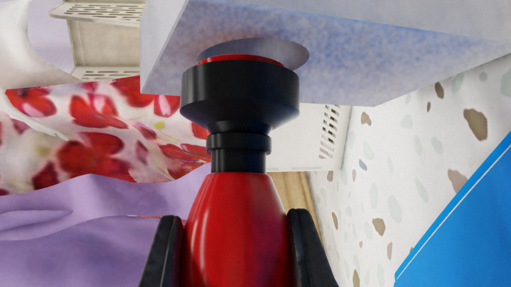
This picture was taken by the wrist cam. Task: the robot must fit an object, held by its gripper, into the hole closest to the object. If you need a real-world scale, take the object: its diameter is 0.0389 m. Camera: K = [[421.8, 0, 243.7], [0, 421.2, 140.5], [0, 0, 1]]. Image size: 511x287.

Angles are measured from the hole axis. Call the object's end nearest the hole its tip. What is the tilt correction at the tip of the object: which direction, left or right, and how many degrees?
Left, 4°
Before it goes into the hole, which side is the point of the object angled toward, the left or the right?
It's angled toward the right.
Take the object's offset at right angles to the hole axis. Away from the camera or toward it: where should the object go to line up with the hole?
Away from it
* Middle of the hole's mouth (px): (252, 61)
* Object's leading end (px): (240, 70)
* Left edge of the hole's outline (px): (196, 64)
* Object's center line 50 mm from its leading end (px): (237, 223)
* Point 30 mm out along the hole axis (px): (257, 143)
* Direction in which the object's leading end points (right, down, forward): [0.02, -0.98, 0.18]
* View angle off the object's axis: 70°
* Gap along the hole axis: 6.4 mm
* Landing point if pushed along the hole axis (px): (239, 52)
